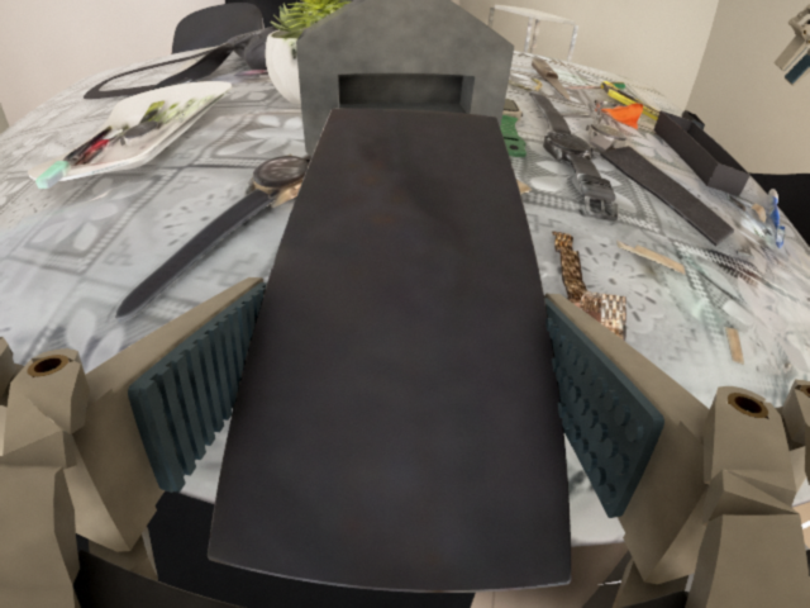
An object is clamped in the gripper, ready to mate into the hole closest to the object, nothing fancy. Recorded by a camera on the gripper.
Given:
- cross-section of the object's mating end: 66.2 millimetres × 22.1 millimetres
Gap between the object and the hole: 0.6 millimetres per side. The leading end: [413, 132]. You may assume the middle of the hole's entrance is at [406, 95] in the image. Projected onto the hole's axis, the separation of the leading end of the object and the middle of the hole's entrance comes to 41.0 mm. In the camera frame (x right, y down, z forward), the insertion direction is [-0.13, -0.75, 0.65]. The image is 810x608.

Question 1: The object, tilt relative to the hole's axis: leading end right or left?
right
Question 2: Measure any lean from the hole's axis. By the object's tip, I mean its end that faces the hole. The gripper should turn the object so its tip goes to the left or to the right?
So the tip goes to the left.
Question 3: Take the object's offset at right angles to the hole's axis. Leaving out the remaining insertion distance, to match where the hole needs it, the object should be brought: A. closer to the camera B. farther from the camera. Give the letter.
A
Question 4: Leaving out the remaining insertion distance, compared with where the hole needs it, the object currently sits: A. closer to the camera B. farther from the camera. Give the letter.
B
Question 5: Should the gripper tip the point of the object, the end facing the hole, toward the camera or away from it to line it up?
Away from it
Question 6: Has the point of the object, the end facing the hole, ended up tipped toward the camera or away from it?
Toward the camera
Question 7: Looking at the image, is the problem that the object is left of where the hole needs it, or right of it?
It's left of it.
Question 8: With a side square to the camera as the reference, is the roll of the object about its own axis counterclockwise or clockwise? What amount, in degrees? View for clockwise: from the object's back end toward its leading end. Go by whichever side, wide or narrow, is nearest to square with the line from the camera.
counterclockwise, 1.6°
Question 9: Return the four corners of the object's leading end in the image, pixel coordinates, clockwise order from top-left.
[331, 107], [496, 116], [488, 160], [336, 152]
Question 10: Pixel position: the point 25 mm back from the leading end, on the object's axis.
[410, 166]
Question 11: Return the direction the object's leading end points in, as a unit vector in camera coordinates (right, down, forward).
[0.05, -0.82, 0.57]
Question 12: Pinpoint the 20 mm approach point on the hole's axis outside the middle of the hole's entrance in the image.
[412, 108]
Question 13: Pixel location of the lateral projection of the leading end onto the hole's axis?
[419, 126]
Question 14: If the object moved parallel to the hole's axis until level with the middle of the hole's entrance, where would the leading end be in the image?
[401, 100]
